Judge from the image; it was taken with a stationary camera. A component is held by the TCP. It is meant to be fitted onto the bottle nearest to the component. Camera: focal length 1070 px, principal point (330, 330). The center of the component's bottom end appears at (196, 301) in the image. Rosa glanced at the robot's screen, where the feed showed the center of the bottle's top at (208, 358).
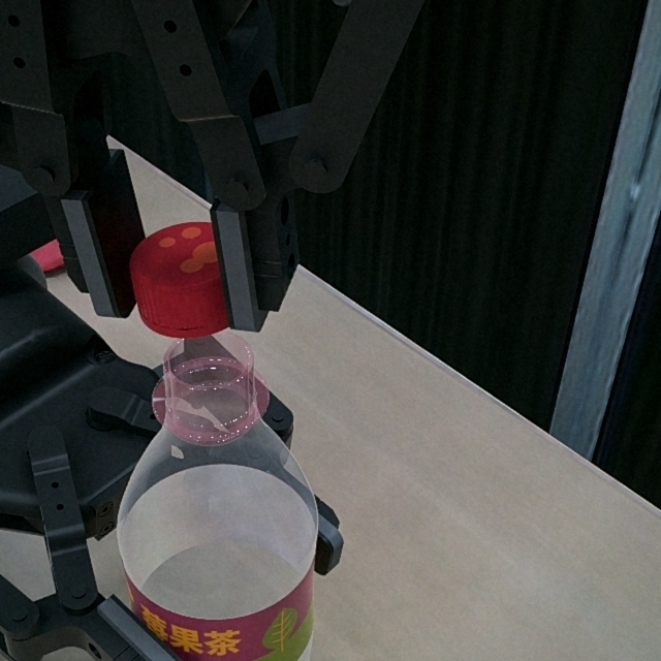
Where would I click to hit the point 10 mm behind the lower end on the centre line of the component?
(189, 270)
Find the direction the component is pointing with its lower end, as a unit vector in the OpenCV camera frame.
[0.09, 0.77, 0.64]
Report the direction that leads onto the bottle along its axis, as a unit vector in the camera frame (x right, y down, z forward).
[-0.01, 0.75, 0.66]
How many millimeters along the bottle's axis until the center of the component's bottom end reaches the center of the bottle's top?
24.1 mm
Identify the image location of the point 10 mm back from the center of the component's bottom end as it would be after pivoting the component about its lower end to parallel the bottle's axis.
(193, 271)
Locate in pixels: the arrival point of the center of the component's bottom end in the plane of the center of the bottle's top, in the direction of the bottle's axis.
(202, 370)
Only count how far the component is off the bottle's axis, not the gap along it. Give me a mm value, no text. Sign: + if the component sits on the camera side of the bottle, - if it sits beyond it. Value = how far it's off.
4.6
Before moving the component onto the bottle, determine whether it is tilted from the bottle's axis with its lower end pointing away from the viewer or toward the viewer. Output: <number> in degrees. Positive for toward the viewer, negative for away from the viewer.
+2.4
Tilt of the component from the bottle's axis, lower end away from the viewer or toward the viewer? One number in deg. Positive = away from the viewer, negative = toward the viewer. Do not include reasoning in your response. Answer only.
-2.4
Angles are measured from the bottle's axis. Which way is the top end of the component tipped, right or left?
It's tipped left.
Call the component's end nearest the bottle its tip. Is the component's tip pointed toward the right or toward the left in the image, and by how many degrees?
Toward the right, 5.2°
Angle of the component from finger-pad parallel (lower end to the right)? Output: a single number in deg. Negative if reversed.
+0.9
